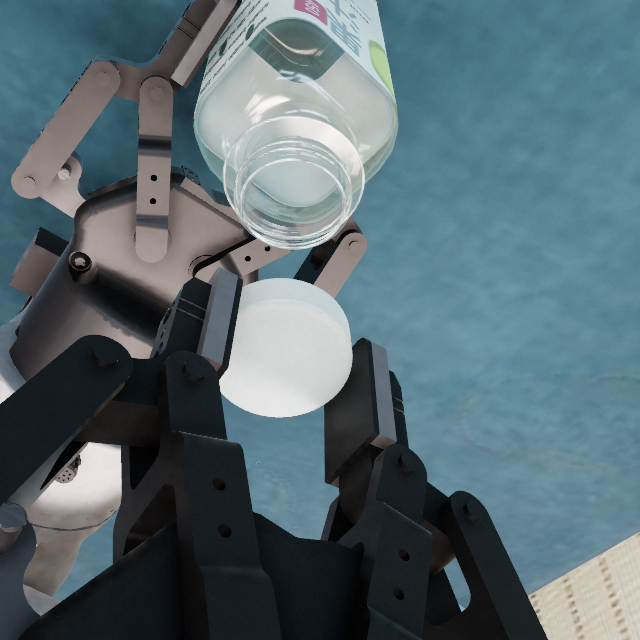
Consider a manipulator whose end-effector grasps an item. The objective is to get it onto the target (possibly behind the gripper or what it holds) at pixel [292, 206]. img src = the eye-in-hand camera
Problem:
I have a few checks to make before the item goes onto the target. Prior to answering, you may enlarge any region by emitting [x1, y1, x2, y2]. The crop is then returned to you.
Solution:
[70, 110, 450, 490]
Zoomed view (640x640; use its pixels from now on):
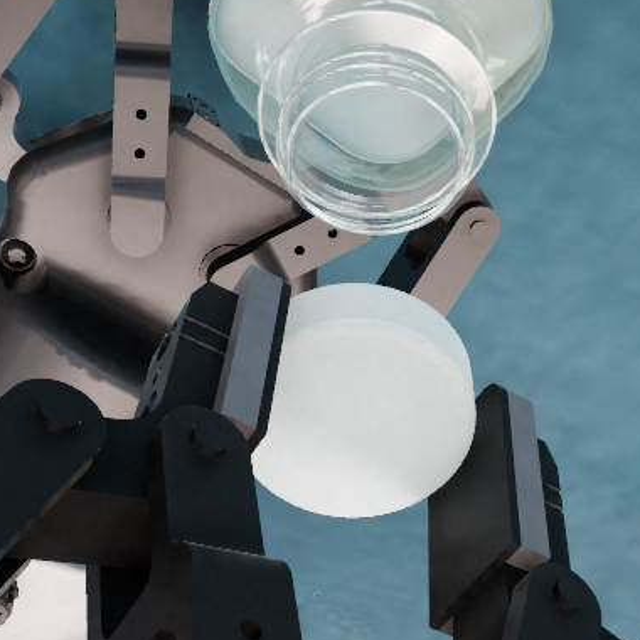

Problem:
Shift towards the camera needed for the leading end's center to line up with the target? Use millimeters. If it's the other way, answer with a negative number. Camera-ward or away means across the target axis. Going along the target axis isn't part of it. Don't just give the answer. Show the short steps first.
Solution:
Leading end at (354, 385), target at (375, 163)
Gap along the axis ≈ 35.9 mm
Pushed straight on, it lands at (360, 252)
Its miss has a component of 90.4 px further from the camera
Scale that way ≈ 4.51 px/mm
Offset = 90.4 / 4.51 = 20.0 mm
=> +20.0

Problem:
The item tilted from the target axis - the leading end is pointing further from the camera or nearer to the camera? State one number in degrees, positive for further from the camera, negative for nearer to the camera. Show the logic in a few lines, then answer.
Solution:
If it were straight, the item would be seen about 44° from end-on
It's seen about 34° from end-on
Its tail end leans 44 - 34 = 10° nearer to the camera, so its leading end points further from the camera
=> +10

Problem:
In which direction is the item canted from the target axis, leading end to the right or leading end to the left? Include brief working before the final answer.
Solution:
Leading end at (354, 385)
10 mm back along its center line: (354, 420)
If it were straight, that would be at (351, 428)
The difference has a component of 2.5 px to the right
At about 6.31 px/mm, that's 2.5 / 6.31 = 0.4 mm
Its tail end leans asin(0.4 / 10) = 2° that way, so its leading end points to the left
=> left

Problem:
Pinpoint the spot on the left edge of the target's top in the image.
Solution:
(282, 158)

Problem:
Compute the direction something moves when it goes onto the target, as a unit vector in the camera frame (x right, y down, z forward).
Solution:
[-0.01, -0.67, 0.74]

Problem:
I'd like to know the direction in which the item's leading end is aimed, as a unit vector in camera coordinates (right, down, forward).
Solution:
[-0.06, -0.54, 0.84]

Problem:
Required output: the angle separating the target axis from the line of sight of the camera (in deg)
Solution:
33°

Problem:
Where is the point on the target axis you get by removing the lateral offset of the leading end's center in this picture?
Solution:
(370, 292)

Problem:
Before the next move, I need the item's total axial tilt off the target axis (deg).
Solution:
10°
